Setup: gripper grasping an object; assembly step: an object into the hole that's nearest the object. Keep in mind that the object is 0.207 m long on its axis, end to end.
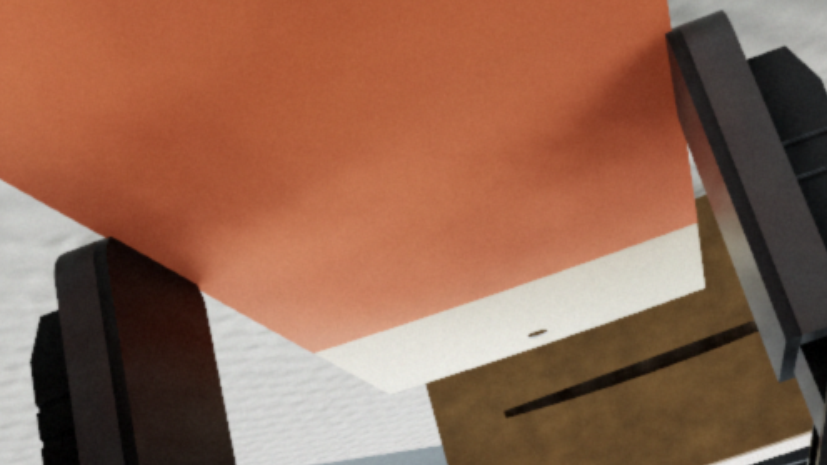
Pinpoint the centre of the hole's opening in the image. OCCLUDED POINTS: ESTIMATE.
[637, 369]

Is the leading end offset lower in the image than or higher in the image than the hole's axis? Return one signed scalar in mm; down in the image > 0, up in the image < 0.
-1.3

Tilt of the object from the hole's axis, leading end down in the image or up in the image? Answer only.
down

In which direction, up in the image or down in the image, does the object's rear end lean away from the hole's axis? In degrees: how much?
5° up

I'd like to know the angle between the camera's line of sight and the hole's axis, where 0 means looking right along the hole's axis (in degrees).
14

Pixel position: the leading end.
[544, 342]

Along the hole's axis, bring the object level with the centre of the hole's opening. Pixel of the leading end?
[596, 366]

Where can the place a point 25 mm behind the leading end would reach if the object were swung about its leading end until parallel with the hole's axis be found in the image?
[503, 322]

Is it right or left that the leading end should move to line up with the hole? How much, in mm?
10.1 mm right
